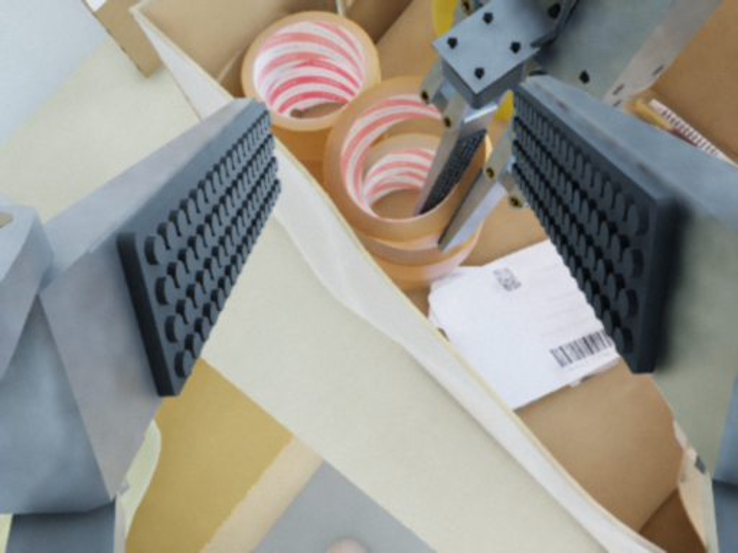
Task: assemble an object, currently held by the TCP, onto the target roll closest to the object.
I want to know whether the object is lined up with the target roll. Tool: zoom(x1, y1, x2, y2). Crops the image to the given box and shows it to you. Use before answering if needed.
zoom(250, 50, 530, 330)
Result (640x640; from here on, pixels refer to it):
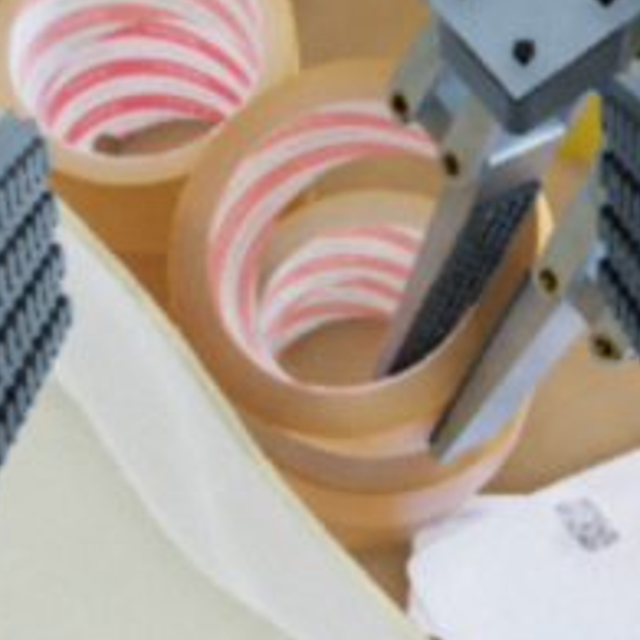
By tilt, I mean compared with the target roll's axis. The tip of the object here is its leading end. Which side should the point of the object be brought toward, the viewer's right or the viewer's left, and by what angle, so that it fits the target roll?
The viewer's left, 15°
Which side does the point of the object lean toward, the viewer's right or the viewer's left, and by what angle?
The viewer's right, 15°
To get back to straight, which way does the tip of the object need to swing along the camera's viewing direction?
Toward the camera
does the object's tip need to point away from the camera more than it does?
no
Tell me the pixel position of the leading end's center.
(379, 281)
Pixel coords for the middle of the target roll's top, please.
(374, 336)
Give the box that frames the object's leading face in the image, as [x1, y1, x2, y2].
[214, 109, 559, 457]
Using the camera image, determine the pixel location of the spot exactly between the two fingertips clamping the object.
(438, 397)
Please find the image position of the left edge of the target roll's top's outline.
(210, 337)
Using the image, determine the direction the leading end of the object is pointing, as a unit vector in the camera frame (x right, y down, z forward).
[0.32, 0.10, 0.94]
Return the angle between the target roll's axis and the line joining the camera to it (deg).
23 degrees
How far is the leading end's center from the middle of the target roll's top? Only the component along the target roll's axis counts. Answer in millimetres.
Can't tell exactly from this far: about 25 to 70 mm. A closer look would help.
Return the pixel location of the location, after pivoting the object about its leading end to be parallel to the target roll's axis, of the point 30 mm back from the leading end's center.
(380, 231)
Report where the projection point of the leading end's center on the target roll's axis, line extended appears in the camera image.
(374, 281)
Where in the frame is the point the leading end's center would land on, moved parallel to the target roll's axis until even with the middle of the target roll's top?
(379, 336)
